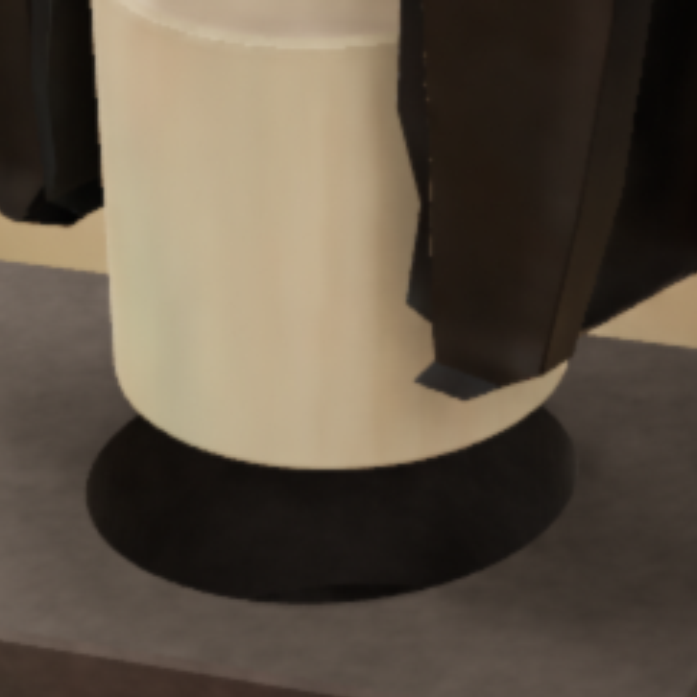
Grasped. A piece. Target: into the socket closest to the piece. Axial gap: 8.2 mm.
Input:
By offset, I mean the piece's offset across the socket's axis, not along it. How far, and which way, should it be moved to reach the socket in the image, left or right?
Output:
1 mm left
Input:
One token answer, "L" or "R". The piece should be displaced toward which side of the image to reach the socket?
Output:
L
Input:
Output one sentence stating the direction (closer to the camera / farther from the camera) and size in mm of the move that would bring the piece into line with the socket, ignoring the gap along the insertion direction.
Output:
Move it 1 mm closer to the camera.
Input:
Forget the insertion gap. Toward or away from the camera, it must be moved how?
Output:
Toward the camera
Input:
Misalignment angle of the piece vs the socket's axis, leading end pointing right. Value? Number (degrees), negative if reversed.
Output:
-1.4
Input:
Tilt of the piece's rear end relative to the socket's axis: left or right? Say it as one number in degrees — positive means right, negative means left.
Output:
+1.4
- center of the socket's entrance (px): [329, 475]
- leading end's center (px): [341, 356]
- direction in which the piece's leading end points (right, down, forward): [0.10, 0.84, 0.53]
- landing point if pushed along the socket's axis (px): [347, 465]
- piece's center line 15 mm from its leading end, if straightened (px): [327, 149]
